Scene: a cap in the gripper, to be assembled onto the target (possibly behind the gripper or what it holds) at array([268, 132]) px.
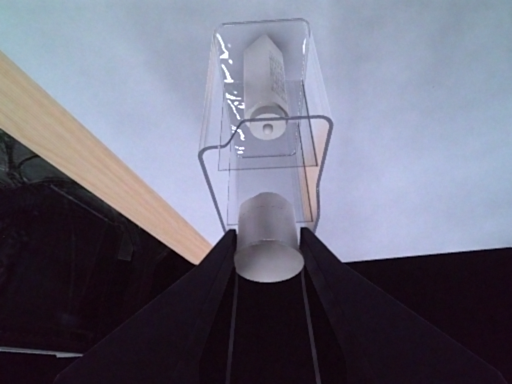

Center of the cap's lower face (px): (266, 211)
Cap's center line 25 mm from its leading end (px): (268, 261)
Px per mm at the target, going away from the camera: 1.4
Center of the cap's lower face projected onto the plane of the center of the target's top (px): (263, 133)

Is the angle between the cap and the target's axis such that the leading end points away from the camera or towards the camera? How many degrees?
Away, 13 degrees

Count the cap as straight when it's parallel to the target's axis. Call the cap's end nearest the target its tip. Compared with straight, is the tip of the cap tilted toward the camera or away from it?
The tip is tilted 13° away from the camera.

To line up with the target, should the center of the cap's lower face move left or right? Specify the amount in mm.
Right, 3 mm
